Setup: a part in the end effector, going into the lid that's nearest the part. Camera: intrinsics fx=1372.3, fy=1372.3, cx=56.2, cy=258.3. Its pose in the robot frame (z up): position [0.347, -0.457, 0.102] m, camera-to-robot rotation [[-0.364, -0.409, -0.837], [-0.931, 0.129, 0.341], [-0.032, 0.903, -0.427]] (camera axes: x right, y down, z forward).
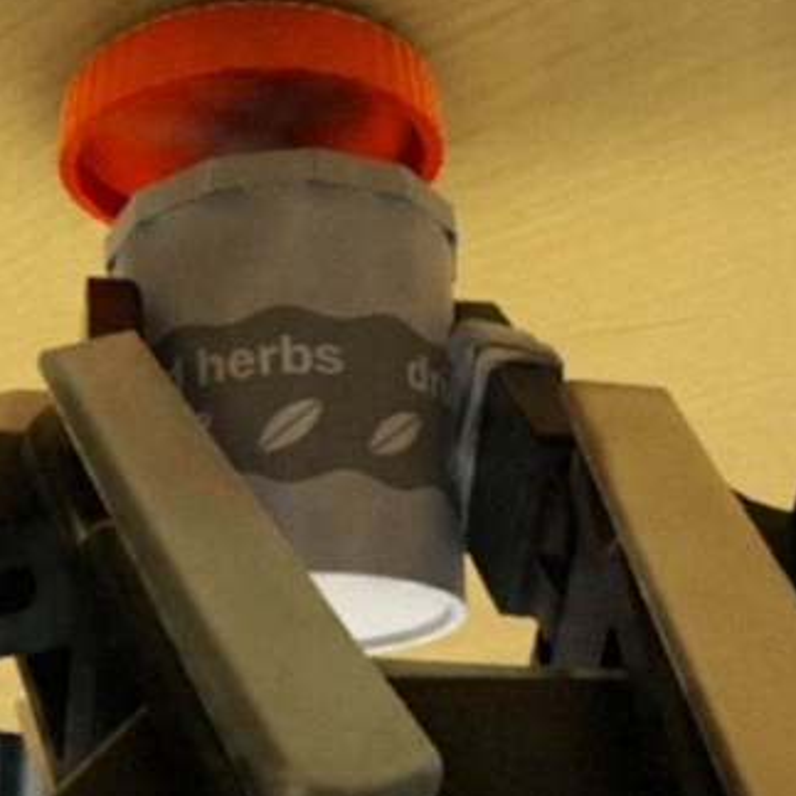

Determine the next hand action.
Tilt the part's back end 4° away from the camera, pivoting on its leading end. Shift the part 3.7 mm left. Then slide it straight in.
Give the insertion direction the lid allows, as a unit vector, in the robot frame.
[0.00, 0.00, -1.00]
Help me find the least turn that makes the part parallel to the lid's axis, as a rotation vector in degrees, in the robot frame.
[-2, -4, 0]
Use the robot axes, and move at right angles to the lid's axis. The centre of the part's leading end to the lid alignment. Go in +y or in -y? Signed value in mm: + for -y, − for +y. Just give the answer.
-3.7
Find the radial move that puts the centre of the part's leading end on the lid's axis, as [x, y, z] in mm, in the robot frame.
[0.5, 3.7, 0.0]
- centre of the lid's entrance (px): [247, 171]
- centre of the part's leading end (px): [278, 244]
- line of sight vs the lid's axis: 61°
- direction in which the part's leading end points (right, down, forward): [0.02, -0.87, 0.49]
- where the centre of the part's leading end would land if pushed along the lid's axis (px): [275, 168]
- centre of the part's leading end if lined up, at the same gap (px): [250, 246]
